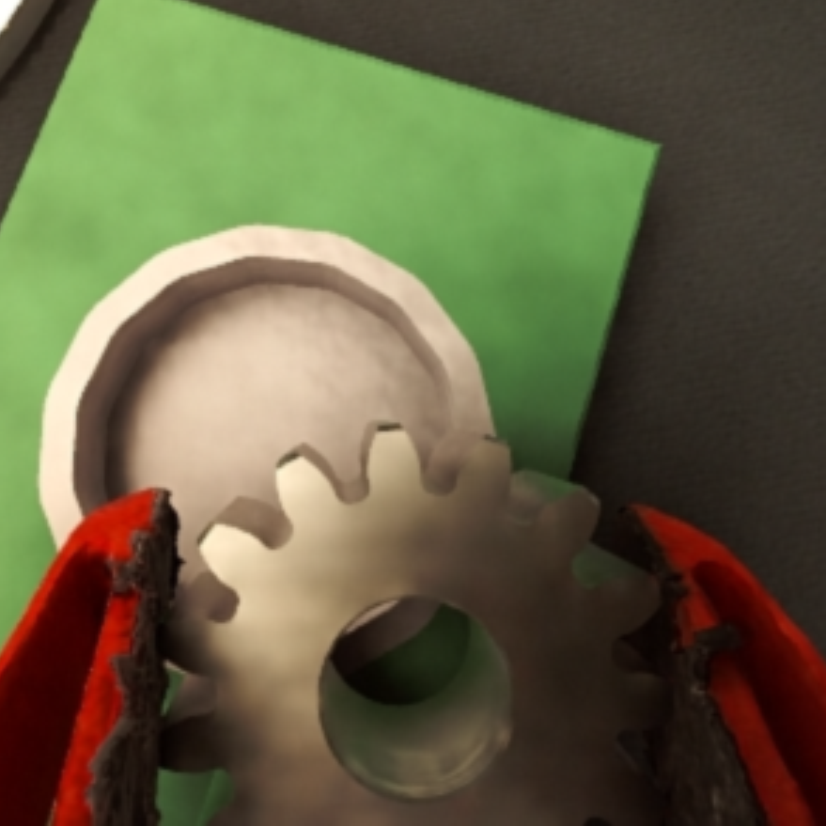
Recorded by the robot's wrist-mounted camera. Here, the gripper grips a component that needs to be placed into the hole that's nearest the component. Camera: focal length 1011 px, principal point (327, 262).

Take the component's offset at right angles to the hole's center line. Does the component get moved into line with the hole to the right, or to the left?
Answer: left
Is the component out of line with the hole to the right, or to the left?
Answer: right
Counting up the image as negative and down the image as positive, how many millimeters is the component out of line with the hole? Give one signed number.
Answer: +19 mm
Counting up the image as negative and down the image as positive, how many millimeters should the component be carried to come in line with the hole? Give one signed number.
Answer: -19 mm
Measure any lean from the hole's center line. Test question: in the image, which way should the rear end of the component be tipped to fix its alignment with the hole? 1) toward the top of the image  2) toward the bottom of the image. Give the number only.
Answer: 1
